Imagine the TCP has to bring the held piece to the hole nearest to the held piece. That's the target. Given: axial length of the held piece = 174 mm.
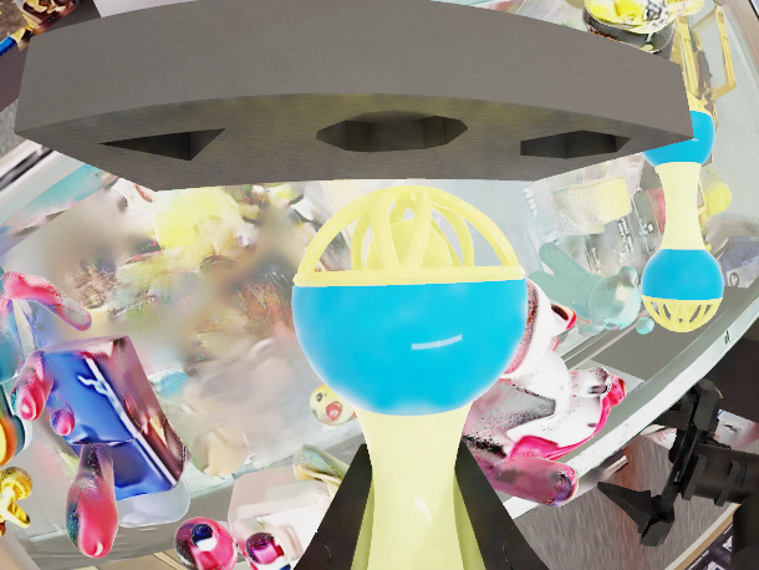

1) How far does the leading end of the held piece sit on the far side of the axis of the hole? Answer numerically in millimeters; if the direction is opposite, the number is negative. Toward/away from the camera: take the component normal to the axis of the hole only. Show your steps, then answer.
Leading end at (405, 188), hole at (391, 134)
Gap along the axis ≈ 22.0 mm
Pushed straight in, it lands at (401, 113)
Its miss has a component of 21.2 px to the near side
Scale that way ≈ 0.93 px/mm
Offset = 21.2 / 0.93 = 22.8 mm
Final answer: -22.8
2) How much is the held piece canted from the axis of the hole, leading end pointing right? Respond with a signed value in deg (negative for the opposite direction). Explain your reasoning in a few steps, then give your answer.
Leading end at (405, 188)
50 mm back along its center line: (411, 368)
If it were straight, that would be at (413, 365)
The difference has a component of 1.7 px left
At about 3.56 px/mm, that's 1.7 / 3.56 = 0.5 mm
Its rear end leans asin(0.5 / 50) = 1° that way, so its leading end points right
Final answer: 1
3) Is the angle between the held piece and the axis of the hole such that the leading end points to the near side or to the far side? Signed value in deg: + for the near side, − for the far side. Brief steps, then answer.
If it were straight, the held piece would be seen about 82° from end-on
It's seen about 78° from end-on
Its rear end leans 82 - 78 = 4° to the near side, so its leading end points to the far side
Final answer: -4
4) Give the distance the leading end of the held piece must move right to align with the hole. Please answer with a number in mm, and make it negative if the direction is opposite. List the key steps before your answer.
Leading end at (405, 188), hole at (391, 134)
Gap along the axis ≈ 22.0 mm
Pushed straight in, it lands at (401, 113)
Its miss has a component of 11.0 px right
Scale that way ≈ 3.21 px/mm
Offset = 11.0 / 3.21 = 3.4 mm
Final answer: -3.4
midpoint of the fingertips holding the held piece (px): (406, 449)
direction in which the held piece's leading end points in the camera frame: [-0.03, -1.00, 0.01]
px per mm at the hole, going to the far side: 0.8
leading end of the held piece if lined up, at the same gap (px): (394, 198)
